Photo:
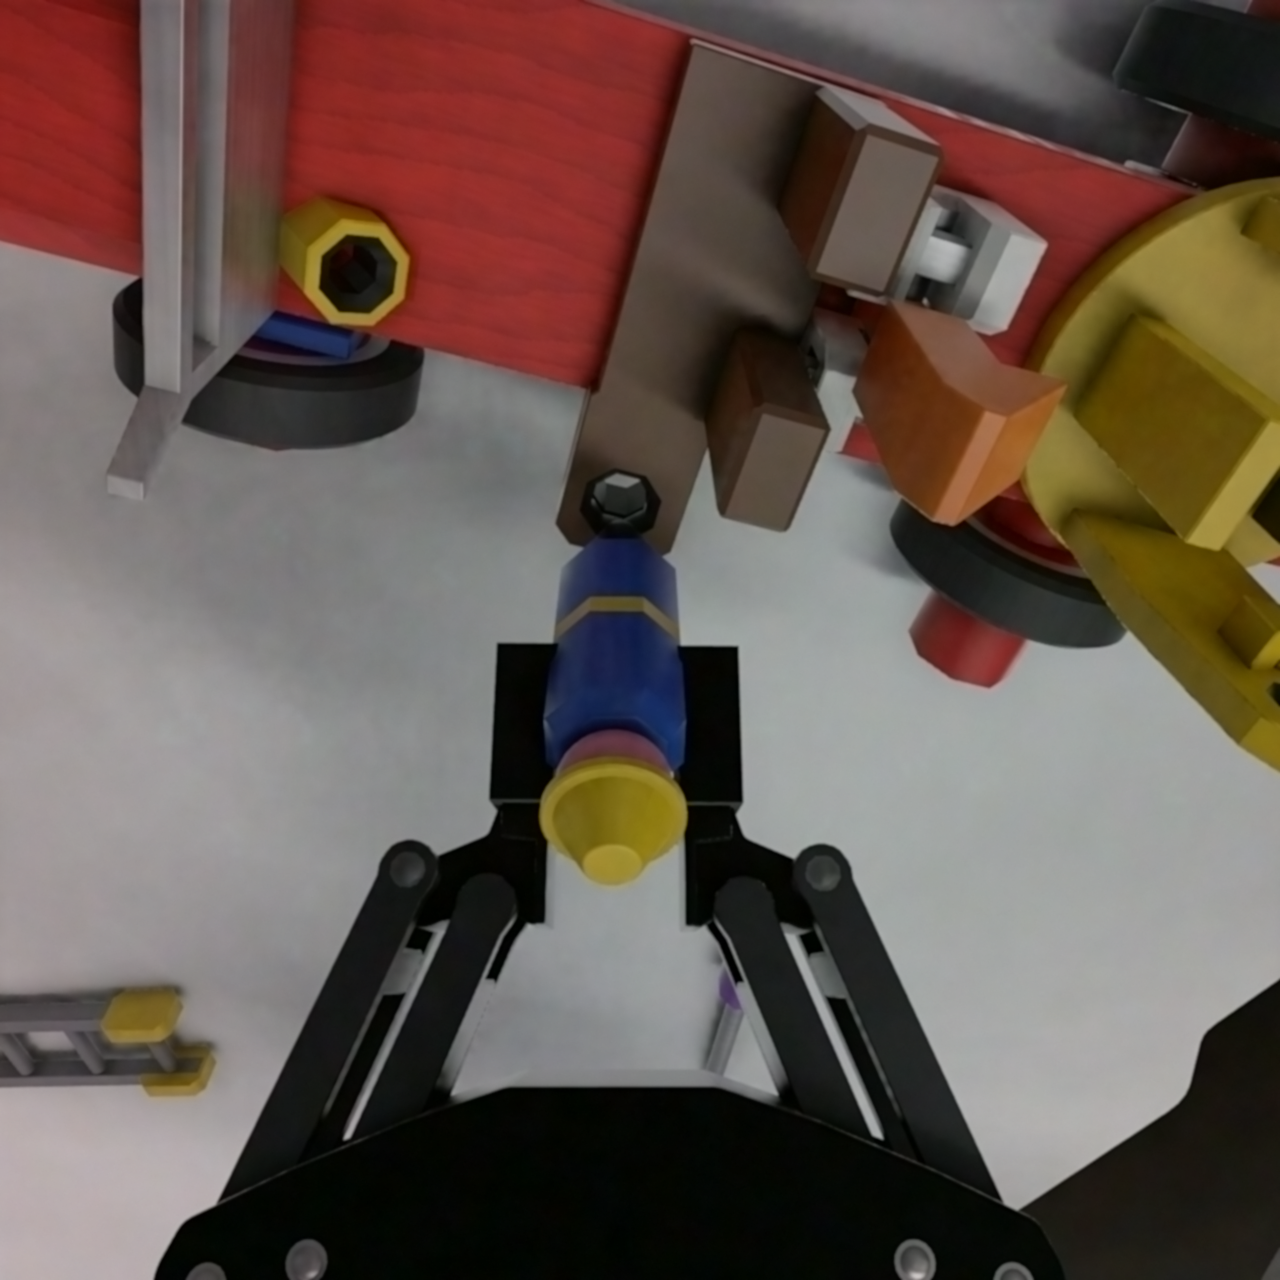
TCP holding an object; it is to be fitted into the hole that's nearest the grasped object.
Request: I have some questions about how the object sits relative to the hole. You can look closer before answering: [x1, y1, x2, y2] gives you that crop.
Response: [510, 420, 730, 640]
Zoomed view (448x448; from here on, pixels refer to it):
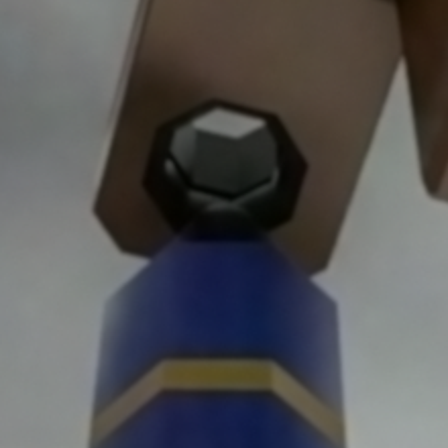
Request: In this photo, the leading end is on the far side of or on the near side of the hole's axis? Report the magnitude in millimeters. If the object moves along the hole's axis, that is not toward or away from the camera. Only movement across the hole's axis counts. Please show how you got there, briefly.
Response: Leading end at [223, 228], hole at [224, 175]
Gap along the axis ≈ 2.4 mm
Pushed straight in, it lands at [224, 212]
Its miss has a component of 37.5 px to the far side
Scale that way ≈ 11.62 px/mm
Offset = 37.5 / 11.62 = 3.2 mm
So: Far side, 3.2 mm
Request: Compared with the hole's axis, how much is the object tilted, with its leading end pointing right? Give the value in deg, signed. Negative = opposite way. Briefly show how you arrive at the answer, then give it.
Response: Leading end at [223, 228]
20 mm back along its center line: [220, 372]
If it were straight, that would be at [219, 372]
The difference has a component of 1.1 px right
At about 14.73 px/mm, that's 1.1 / 14.73 = 0.1 mm
Its back end leans asin(0.1 / 20) = 0° that way
So: 0
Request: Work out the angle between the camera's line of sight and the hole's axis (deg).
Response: 28°
